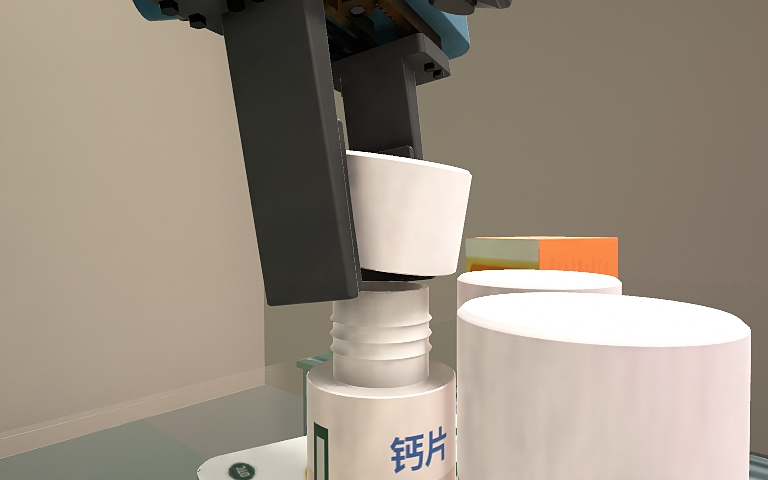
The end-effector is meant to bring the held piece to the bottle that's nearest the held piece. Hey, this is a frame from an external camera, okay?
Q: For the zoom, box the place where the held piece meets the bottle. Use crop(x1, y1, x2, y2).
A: crop(280, 130, 530, 380)
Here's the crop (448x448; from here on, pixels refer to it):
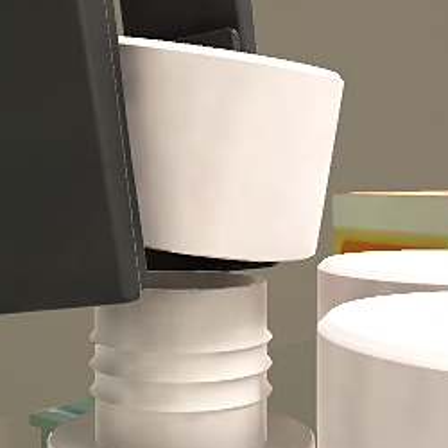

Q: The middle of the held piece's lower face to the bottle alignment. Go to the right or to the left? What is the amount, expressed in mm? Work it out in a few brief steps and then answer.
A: Lower end at [182, 231], bottle at [180, 279]
Gap along the axis ≈ 7.2 mm
Pushed straight on, it lands at [182, 279]
Its miss has a component of 2.6 px to the right
Scale that way ≈ 6.58 px/mm
Offset = 2.6 / 6.58 = 0.4 mm
=> 0.4 mm left

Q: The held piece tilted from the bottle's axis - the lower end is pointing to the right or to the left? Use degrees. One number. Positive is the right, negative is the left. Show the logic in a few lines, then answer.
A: Lower end at [182, 231]
20 mm back along its center line: [202, 100]
If it were straight, that would be at [181, 99]
The difference has a component of 20.4 px to the right
At about 6.65 px/mm, that's 20.4 / 6.65 = 3.1 mm
Its top leans asin(3.1 / 20) = 9° that way, so its lower end points to the left
=> -9
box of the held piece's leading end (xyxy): [49, 207, 314, 262]
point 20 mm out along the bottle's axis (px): [179, 147]
